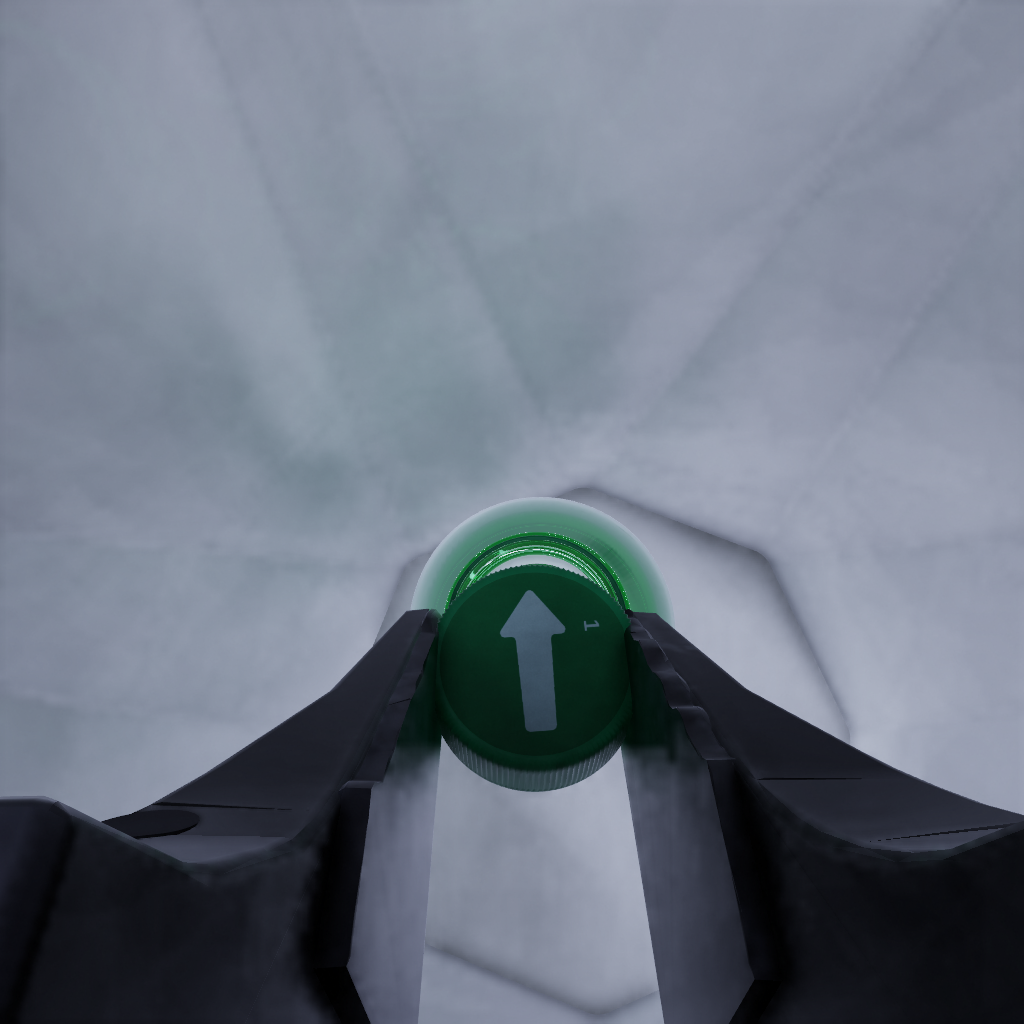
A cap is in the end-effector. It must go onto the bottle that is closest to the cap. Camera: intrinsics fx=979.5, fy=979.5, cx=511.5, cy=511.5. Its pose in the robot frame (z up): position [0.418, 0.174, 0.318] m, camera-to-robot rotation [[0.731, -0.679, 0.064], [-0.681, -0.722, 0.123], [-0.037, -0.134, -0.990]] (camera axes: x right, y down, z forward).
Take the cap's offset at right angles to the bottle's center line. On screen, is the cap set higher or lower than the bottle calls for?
lower
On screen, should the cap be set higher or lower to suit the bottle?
higher
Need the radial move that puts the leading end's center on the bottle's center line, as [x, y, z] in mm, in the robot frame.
[6.7, 6.8, 0.0]
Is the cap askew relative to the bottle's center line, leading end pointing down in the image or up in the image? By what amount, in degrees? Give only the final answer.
Down, 20 deg
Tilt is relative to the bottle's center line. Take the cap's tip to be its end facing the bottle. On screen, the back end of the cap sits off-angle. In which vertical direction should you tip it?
Down
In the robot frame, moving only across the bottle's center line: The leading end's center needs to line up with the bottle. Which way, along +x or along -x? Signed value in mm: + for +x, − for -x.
+6.7
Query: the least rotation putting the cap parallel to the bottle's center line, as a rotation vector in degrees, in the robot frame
[13, -15, 0]
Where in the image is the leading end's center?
[533, 688]
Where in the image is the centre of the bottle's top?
[536, 624]
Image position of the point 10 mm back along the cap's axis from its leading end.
[534, 666]
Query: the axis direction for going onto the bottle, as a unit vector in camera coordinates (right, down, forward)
[0.04, 0.13, 0.99]
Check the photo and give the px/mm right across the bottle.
6.4
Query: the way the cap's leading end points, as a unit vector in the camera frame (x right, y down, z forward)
[0.00, 0.47, 0.88]
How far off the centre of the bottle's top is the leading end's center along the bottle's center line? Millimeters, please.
Hard to tell from nearly end-on: about 0 to 16 mm. A side view would settle it.
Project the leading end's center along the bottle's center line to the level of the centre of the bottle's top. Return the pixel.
[534, 686]
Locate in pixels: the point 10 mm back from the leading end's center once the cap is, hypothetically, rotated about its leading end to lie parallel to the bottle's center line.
[532, 691]
